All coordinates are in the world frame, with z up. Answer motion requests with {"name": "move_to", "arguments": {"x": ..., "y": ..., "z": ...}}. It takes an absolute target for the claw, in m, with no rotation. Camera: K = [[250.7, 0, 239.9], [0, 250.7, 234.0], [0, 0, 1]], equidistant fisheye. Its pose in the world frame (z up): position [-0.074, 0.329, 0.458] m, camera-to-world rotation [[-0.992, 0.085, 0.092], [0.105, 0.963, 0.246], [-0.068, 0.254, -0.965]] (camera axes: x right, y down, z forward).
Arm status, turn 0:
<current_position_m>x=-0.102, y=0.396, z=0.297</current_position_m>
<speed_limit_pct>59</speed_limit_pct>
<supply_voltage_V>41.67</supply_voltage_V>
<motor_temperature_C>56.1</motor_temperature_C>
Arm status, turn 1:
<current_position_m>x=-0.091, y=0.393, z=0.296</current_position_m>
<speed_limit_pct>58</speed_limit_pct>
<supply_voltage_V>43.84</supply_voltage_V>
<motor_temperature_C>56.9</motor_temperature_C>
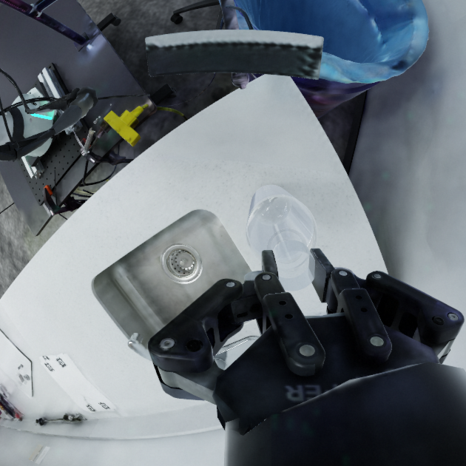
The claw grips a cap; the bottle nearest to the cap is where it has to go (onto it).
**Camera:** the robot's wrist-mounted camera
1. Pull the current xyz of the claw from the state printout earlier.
x=-0.091, y=0.393, z=0.296
